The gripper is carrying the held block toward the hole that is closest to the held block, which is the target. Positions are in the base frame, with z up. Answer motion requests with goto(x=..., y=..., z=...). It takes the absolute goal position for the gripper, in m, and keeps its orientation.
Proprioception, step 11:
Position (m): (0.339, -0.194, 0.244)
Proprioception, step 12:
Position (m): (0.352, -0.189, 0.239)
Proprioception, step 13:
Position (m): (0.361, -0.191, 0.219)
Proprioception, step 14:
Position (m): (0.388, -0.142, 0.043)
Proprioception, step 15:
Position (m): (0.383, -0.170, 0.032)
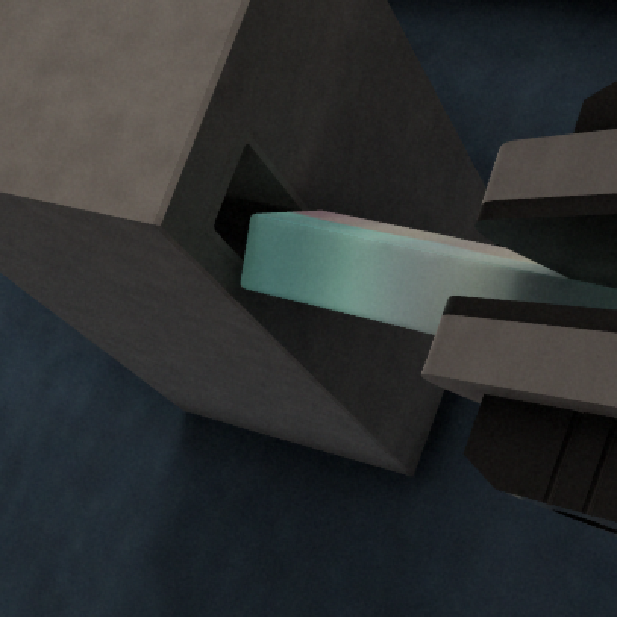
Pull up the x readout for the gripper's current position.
0.383
